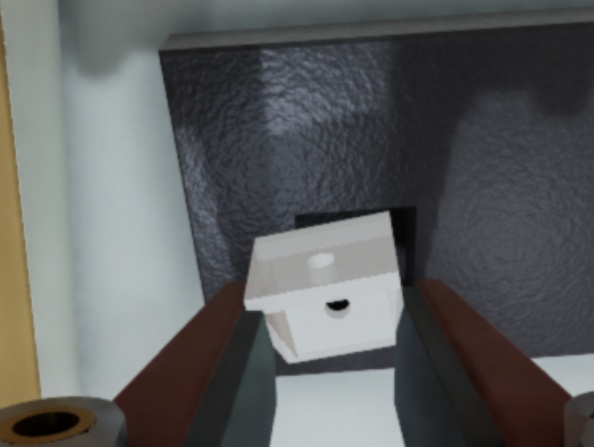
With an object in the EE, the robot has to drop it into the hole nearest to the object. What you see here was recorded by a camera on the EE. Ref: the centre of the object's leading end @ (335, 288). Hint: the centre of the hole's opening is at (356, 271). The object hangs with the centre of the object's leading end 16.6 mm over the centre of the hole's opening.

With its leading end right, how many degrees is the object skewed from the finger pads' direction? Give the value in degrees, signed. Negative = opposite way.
0.5

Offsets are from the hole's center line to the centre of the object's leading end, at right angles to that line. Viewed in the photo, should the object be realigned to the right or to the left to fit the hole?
Right

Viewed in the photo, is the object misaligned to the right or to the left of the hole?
Left

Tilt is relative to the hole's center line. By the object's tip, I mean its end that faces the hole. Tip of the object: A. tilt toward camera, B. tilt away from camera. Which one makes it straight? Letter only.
B

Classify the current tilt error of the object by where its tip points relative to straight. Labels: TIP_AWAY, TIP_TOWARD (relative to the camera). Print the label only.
TIP_TOWARD

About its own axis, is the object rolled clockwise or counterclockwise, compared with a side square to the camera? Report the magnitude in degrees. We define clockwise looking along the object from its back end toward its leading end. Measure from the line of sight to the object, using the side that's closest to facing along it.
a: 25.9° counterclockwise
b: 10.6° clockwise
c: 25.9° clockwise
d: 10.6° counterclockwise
d

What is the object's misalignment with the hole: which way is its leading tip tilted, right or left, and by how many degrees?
Right, 3.5 degrees

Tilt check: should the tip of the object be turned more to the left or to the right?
left

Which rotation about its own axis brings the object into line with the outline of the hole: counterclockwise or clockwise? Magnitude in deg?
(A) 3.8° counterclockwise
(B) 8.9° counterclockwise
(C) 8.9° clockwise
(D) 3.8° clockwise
C

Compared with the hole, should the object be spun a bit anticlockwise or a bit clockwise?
clockwise

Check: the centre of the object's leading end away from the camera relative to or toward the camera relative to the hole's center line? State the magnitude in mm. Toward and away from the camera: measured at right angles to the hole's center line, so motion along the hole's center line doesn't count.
toward, 5.4 mm

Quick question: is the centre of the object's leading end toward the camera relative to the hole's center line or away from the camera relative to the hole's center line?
toward
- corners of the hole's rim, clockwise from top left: (293, 214), (416, 206), (412, 321), (303, 329)
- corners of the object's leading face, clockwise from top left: (255, 238), (389, 211), (407, 334), (289, 355)
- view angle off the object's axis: 28.0°
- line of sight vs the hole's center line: 25.0°
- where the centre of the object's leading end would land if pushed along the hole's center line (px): (329, 248)
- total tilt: 3.8°
